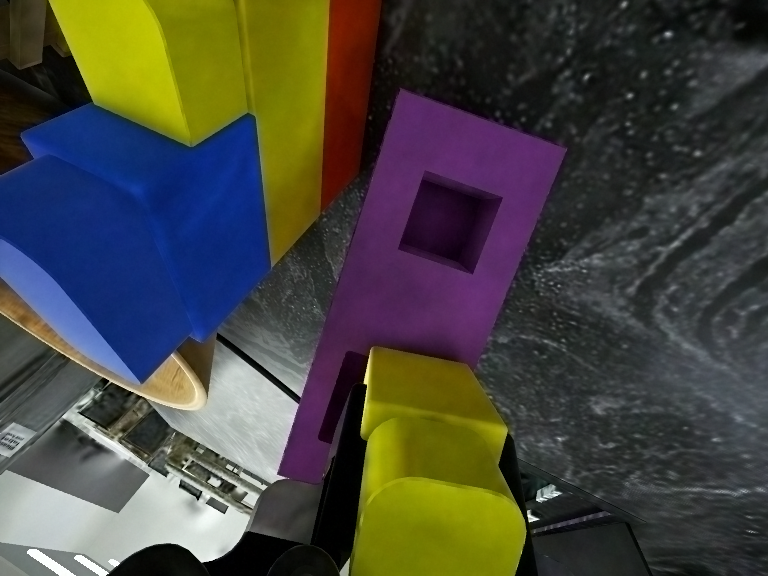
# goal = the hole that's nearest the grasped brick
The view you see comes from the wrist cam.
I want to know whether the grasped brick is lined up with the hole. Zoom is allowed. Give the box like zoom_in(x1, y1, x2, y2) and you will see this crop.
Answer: zoom_in(190, 166, 600, 576)
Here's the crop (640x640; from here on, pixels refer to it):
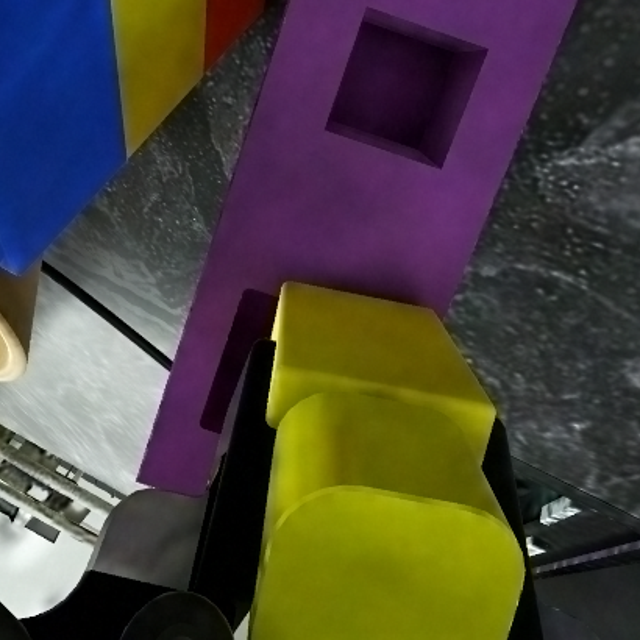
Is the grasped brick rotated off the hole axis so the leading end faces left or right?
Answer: left
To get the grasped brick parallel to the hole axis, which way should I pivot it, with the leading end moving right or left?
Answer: right
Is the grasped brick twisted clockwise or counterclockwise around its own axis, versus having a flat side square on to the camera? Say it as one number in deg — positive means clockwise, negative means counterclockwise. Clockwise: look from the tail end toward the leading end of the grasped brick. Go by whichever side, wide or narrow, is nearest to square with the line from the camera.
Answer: 21.5
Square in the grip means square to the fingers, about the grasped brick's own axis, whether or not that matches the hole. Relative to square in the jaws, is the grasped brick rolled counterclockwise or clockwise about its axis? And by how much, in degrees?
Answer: counterclockwise, 8.6 degrees
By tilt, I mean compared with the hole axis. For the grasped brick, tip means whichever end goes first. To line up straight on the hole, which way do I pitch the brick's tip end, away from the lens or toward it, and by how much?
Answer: Toward the lens, 2.5°
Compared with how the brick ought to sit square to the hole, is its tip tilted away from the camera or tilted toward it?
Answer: Away from the camera
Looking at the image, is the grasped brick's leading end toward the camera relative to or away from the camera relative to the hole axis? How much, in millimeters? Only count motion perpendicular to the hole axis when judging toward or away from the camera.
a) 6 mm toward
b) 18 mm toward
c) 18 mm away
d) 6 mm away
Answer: a
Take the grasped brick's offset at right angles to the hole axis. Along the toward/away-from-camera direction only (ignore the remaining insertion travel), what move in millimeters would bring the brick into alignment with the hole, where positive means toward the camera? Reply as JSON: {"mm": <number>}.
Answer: {"mm": -6}
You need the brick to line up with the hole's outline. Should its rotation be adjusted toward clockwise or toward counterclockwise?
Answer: It should be adjusted toward clockwise.
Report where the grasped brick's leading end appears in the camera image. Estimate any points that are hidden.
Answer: (343, 366)
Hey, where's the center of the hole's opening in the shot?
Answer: (297, 383)
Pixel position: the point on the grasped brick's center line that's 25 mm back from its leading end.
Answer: (355, 437)
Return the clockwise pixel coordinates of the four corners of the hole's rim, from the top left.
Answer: (244, 286), (401, 337), (346, 474), (197, 427)
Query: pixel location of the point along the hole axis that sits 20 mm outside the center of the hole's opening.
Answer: (292, 440)
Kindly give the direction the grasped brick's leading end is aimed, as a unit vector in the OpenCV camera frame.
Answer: [-0.01, -0.16, 0.99]
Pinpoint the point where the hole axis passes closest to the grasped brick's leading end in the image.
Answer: (296, 395)
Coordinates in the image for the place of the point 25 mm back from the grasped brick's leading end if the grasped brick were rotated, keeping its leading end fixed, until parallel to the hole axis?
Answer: (349, 443)
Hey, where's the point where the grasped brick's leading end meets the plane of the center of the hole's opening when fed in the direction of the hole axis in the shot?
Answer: (342, 355)
